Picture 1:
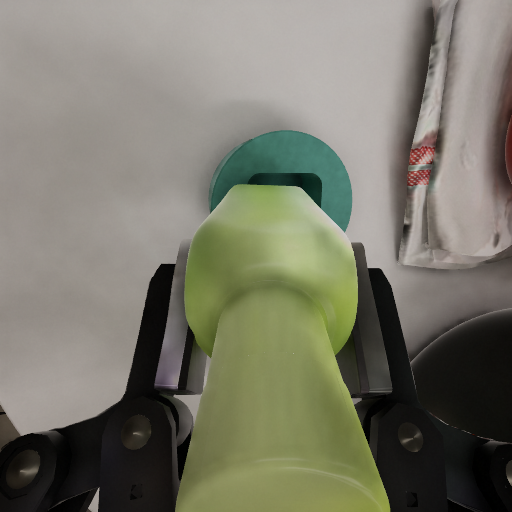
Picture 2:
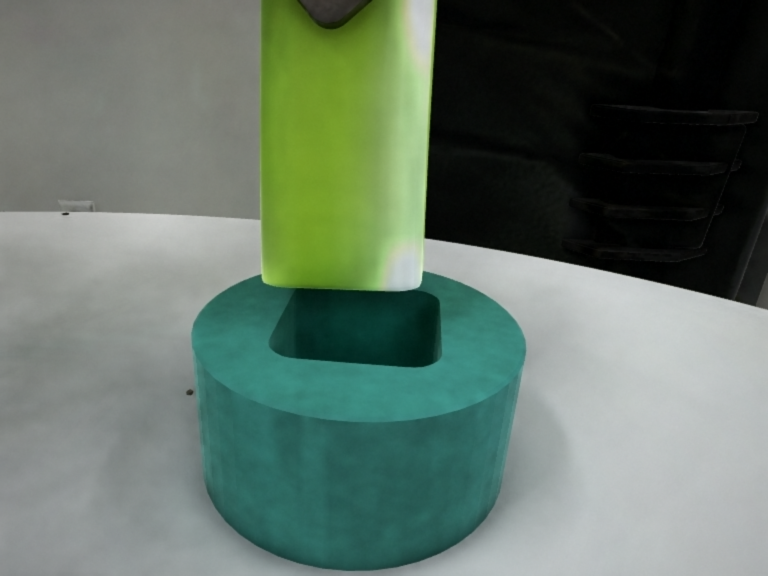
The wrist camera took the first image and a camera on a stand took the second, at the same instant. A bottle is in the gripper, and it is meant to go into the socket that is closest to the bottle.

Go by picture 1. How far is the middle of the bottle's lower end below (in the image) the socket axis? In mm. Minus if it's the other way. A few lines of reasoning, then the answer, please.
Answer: Leading end at [266, 222], socket at [285, 210]
Gap along the axis ≈ 6.4 mm
Pushed straight in, it lands at [263, 219]
Its miss has a component of 8.8 px down in the image
Scale that way ≈ 1.9 px/mm
Offset = 8.8 / 1.9 = 4.6 mm
Answer: 4.6
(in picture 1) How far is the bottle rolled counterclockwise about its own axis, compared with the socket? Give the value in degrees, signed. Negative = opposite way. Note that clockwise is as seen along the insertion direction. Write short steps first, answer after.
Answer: Across its leading end, its midline runs from [227, 221] to [305, 223]
Matched to the socket, that would run from [227, 222] to [305, 222]
So it's rolled about 2° clockwise
Answer: -2
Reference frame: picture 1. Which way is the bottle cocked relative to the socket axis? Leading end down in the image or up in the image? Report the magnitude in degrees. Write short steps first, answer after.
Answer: Leading end at [266, 222]
50 mm back along its center line: [269, 261]
If it were straight, that would be at [300, 253]
The difference has a component of 7.3 px down in the image
At about 2.85 px/mm, that's 7.3 / 2.85 = 2.6 mm
Its back end leans asin(2.6 / 50) = 3° that way, so its leading end points up in the image
Answer: 3 degrees up
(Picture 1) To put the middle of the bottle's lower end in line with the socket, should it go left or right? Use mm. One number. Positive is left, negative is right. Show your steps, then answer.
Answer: Leading end at [266, 222], socket at [285, 210]
Gap along the axis ≈ 6.4 mm
Pushed straight in, it lands at [263, 219]
Its miss has a component of 21.2 px left
Scale that way ≈ 1.86 px/mm
Offset = 21.2 / 1.86 = 11.4 mm
Answer: -11.4
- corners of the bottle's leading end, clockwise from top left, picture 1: [226, 183], [309, 185], [302, 257], [227, 255]
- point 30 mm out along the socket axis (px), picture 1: [305, 222]
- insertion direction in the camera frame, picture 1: [-0.19, -0.32, 0.93]
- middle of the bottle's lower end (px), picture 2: [349, 274]
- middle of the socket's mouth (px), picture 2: [361, 319]
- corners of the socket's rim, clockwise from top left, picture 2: [299, 280], [438, 291], [444, 371], [260, 355]
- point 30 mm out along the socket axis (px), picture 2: [368, 195]
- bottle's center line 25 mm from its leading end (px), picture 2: [350, 173]
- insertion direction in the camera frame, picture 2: [-0.06, 0.91, 0.40]
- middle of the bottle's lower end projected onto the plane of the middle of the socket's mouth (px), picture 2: [348, 298]
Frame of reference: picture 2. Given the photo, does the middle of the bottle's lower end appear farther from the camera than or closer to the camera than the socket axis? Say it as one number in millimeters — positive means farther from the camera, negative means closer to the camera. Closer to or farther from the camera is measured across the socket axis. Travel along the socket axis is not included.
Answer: 11.8
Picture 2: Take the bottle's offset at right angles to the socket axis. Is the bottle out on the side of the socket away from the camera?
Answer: Yes
